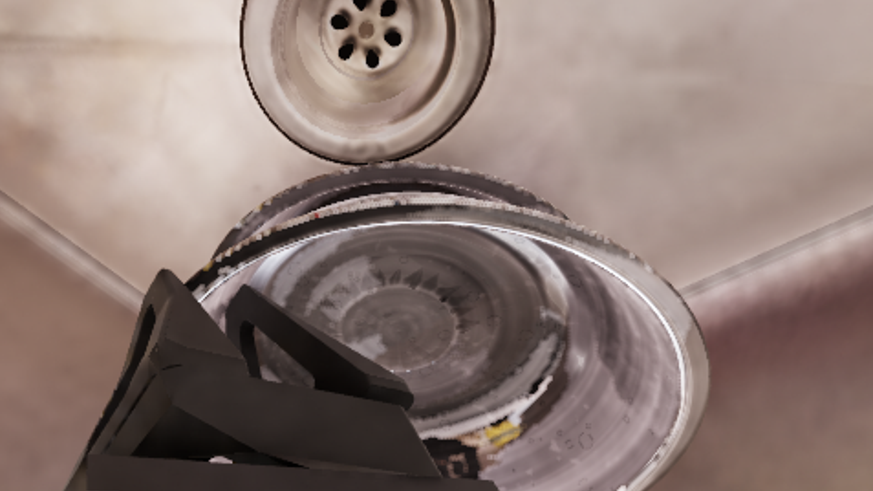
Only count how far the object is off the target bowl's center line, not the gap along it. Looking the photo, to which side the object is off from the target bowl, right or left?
Right

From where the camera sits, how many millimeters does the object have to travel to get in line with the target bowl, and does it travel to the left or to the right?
2 mm, to the left

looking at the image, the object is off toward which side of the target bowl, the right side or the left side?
the right side

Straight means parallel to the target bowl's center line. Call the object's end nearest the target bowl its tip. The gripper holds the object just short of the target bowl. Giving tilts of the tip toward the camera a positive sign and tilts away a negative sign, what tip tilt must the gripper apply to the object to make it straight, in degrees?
+2°

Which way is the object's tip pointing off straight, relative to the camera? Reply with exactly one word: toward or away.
away

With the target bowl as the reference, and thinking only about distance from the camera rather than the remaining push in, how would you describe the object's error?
Closer to the camera than the target

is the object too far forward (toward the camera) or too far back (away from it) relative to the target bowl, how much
too far forward, 19 mm

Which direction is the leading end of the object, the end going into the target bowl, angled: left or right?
left

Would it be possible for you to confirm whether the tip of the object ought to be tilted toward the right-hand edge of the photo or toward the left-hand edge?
It ought to be tilted toward the right-hand edge.
